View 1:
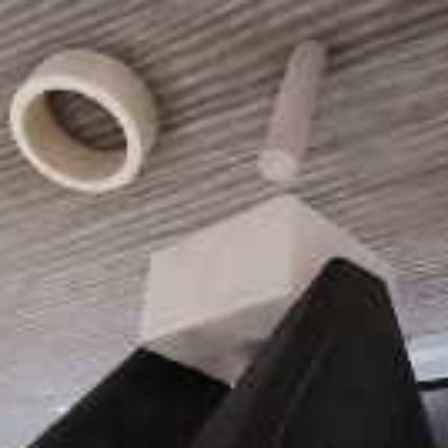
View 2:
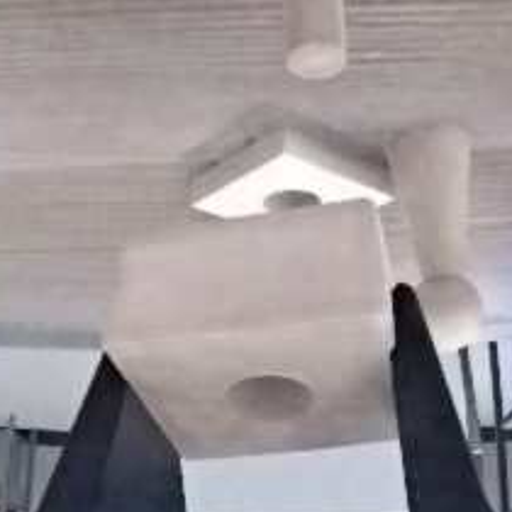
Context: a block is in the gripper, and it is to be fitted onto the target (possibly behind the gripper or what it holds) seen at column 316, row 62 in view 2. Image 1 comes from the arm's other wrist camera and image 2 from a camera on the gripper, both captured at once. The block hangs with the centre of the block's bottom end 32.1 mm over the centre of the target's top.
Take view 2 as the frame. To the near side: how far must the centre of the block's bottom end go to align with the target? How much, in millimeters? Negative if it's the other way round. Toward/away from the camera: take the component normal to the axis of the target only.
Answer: 3
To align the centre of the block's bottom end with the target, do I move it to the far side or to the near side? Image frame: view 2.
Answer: near side
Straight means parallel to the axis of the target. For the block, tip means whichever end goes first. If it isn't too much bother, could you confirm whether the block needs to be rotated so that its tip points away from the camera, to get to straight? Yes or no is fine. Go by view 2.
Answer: No
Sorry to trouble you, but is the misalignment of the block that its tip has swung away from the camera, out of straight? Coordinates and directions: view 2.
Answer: Yes
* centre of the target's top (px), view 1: (277, 167)
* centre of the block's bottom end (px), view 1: (272, 262)
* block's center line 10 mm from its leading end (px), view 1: (271, 319)
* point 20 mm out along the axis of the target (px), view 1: (259, 232)
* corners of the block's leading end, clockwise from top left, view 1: (147, 254), (287, 190), (400, 269), (261, 314)
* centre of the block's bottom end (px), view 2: (271, 290)
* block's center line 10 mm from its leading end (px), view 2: (270, 358)
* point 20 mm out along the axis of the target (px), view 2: (322, 192)
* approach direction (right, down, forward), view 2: [0.03, -0.84, 0.54]
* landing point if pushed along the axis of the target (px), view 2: (270, 74)
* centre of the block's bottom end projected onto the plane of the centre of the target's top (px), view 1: (300, 148)
